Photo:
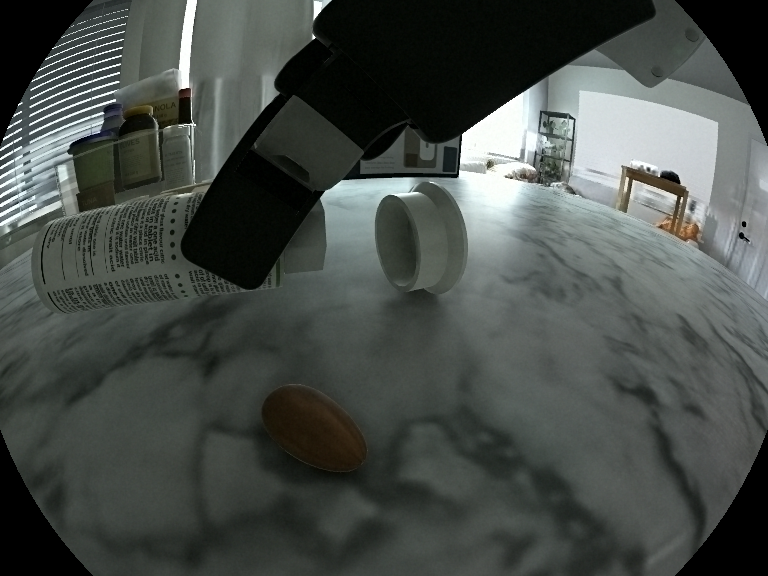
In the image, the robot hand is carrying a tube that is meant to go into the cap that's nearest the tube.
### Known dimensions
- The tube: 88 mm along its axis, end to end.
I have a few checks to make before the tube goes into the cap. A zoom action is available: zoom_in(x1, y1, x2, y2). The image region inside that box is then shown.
zoom_in(120, 40, 540, 460)
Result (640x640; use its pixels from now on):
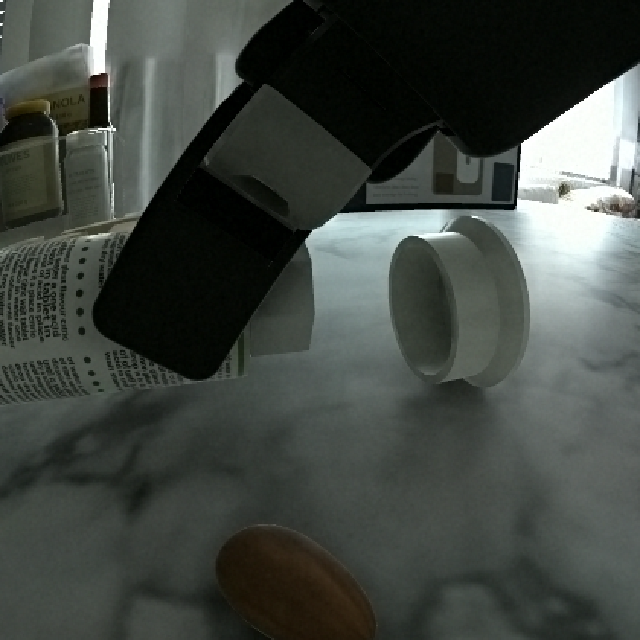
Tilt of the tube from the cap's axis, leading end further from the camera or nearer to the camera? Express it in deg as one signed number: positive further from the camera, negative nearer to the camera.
3
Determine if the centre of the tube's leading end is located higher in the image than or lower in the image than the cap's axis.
Higher
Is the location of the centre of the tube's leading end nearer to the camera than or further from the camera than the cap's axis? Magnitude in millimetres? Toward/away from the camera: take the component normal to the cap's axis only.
Further, 9.2 mm
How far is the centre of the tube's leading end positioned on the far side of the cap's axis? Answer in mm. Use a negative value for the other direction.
9.2
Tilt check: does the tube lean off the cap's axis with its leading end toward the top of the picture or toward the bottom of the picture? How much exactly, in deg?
Down, 6°
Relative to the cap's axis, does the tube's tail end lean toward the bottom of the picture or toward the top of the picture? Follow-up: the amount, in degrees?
Up, 6°
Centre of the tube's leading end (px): (300, 293)
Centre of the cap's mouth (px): (418, 310)
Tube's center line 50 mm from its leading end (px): (47, 318)
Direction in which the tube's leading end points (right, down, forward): [0.90, -0.11, 0.43]
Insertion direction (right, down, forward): [0.90, -0.21, 0.37]
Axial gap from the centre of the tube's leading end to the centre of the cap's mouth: 20.0 mm
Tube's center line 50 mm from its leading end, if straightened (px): (54, 346)
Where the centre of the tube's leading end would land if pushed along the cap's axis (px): (394, 279)
